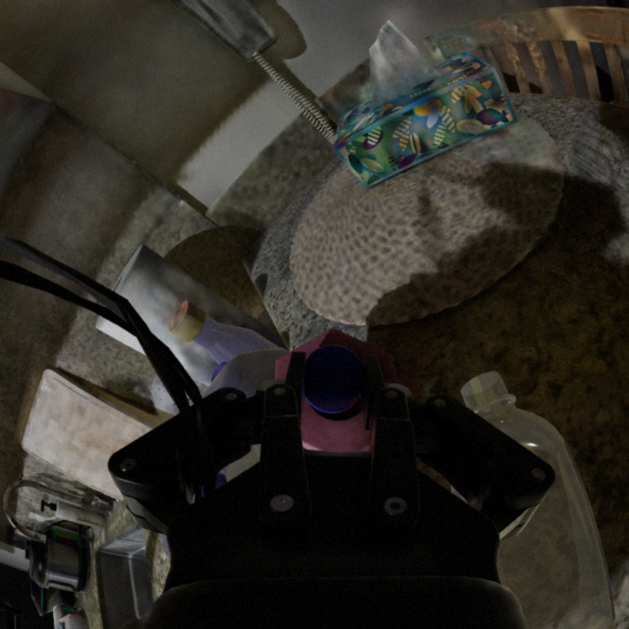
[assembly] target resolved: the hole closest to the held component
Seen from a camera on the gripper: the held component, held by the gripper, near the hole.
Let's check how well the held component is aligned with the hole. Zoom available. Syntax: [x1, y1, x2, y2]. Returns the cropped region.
[270, 350, 390, 470]
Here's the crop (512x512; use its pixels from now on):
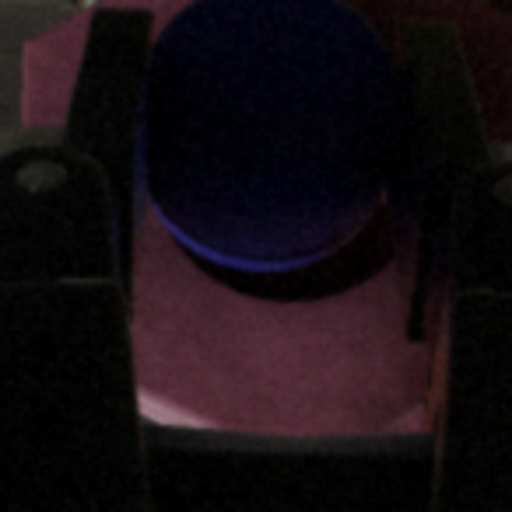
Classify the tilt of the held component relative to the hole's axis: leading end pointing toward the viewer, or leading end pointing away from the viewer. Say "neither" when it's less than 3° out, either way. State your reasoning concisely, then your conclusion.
Leading end at (263, 157)
20 mm back along its center line: (273, 79)
If it were straight, that would be at (275, 99)
The difference has a component of 20.1 px away from the viewer
At about 8.3 px/mm, that's 20.1 / 8.3 = 2.4 mm
Its back end leans asin(2.4 / 20) = 7° that way, so its leading end points toward the viewer
Answer: Toward
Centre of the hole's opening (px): (290, 170)
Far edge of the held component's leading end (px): (289, 54)
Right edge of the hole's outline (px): (423, 199)
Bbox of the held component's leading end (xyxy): [140, 53, 386, 271]
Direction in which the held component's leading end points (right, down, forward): [0.00, 0.64, 0.77]
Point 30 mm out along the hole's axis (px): (313, 83)
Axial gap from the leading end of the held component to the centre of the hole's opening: 4.7 mm
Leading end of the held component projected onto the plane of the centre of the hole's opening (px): (261, 169)
